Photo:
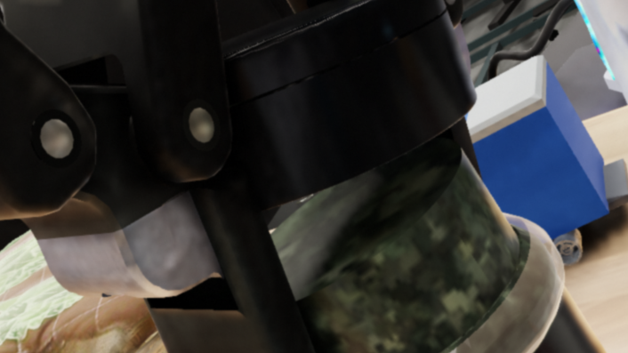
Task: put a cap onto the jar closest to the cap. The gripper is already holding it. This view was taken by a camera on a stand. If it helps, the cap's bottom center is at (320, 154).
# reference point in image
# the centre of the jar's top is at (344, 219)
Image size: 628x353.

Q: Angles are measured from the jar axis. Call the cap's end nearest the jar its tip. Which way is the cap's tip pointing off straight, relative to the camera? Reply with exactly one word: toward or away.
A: toward

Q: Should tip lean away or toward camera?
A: away

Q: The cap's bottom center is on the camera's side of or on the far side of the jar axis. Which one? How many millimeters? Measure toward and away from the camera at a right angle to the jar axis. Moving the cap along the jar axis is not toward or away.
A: Far side, 2.3 mm

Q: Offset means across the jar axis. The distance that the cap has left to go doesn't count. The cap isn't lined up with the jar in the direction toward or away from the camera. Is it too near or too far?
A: Too far

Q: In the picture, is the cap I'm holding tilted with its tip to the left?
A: Yes
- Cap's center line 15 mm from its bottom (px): (282, 59)
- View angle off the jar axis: 73 deg
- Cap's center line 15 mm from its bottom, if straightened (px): (262, 70)
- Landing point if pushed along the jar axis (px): (356, 205)
